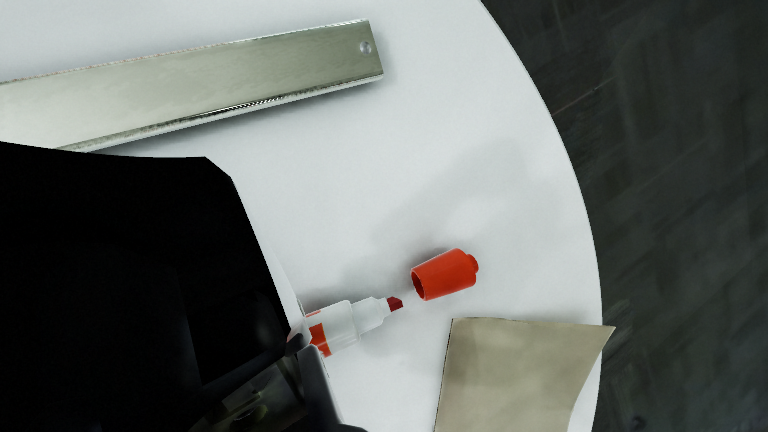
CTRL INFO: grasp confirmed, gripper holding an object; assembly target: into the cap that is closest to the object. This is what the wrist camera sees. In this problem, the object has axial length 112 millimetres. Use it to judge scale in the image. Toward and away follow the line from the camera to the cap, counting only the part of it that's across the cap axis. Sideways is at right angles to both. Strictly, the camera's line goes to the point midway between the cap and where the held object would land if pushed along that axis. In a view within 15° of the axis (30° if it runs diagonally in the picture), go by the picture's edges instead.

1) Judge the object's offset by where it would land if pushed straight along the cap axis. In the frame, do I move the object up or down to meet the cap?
up
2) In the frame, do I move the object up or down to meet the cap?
up
